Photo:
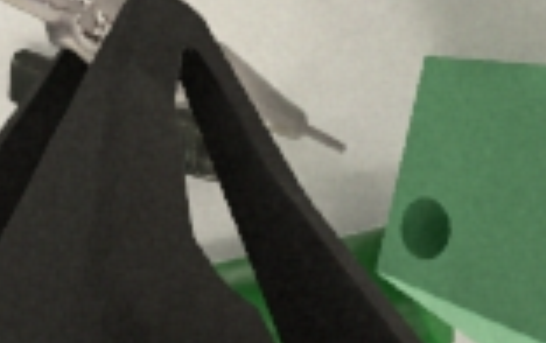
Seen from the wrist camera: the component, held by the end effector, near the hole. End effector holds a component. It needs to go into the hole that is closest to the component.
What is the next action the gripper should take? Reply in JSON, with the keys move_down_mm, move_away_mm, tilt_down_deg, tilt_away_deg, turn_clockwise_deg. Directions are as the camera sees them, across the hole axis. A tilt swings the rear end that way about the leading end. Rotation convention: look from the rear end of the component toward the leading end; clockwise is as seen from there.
{"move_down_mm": 3.2, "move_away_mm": 0.1, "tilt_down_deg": -6, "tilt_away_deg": 16, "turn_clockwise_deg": 0}
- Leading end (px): (341, 147)
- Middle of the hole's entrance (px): (424, 227)
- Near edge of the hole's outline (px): (447, 244)
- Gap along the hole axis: 29 mm
